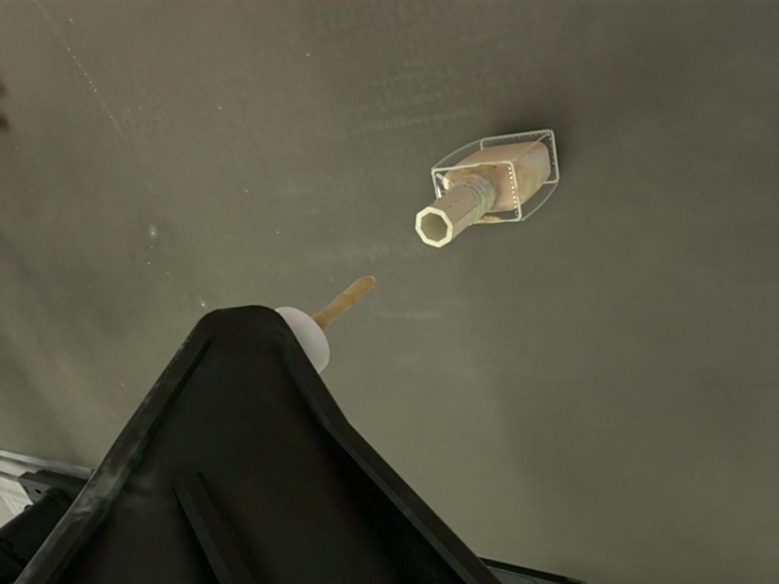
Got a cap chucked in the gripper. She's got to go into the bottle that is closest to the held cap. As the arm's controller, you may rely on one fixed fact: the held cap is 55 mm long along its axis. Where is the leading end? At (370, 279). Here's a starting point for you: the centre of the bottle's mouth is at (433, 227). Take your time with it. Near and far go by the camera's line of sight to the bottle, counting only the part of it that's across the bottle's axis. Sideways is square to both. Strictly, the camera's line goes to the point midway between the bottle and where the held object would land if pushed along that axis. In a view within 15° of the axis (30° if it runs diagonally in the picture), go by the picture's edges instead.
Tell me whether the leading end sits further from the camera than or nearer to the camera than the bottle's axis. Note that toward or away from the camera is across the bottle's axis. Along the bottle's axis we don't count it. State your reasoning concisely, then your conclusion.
Leading end at (370, 279), bottle at (433, 227)
Gap along the axis ≈ 26.1 mm
Pushed straight in, it lands at (423, 236)
Its miss has a component of 14.0 px further from the camera
Scale that way ≈ 3.11 px/mm
Offset = 14.0 / 3.11 = 4.5 mm
So: further
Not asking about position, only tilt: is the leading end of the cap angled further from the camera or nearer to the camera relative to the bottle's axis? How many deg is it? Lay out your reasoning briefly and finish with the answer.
If it were straight, the cap would be seen about 43° from end-on
It's seen about 43° from end-on
Its tail end leans 43 - 43 = 0°
So: 0 deg
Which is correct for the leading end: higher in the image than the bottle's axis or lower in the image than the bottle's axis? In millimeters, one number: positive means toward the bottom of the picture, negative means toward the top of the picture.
0.3
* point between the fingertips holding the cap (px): (176, 366)
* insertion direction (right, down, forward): [0.51, -0.44, 0.73]
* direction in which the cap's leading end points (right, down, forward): [0.50, -0.46, 0.74]
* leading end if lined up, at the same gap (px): (381, 269)
